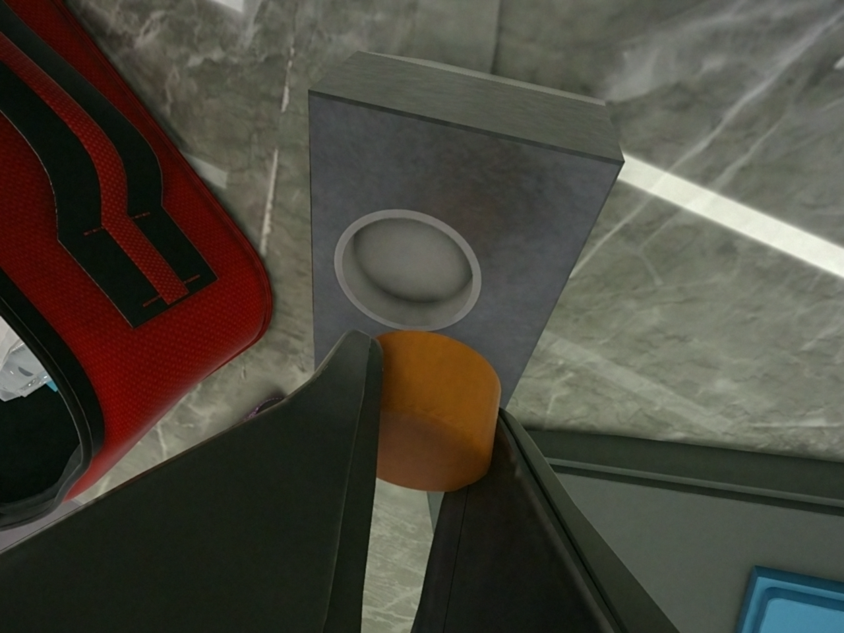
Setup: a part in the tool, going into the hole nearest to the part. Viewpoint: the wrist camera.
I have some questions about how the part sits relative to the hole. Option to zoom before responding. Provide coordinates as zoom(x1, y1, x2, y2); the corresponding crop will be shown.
zoom(160, 80, 590, 510)
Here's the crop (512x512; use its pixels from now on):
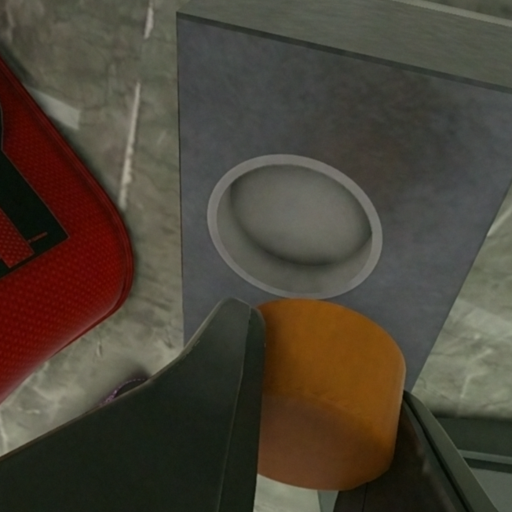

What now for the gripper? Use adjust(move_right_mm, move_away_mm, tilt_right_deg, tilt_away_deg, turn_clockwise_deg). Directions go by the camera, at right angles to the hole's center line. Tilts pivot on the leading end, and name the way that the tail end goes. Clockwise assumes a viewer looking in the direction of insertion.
adjust(-10.3, -1.4, 2, -3, 0)
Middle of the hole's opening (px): [293, 234]
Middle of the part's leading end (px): [317, 360]
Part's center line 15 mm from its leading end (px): [294, 444]
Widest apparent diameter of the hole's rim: 160 px
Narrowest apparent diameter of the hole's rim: 124 px
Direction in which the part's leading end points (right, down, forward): [0.22, -0.68, 0.69]
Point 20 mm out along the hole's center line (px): [268, 305]
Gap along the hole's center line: 27.3 mm
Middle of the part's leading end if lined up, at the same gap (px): [256, 337]
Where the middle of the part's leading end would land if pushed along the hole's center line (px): [341, 254]
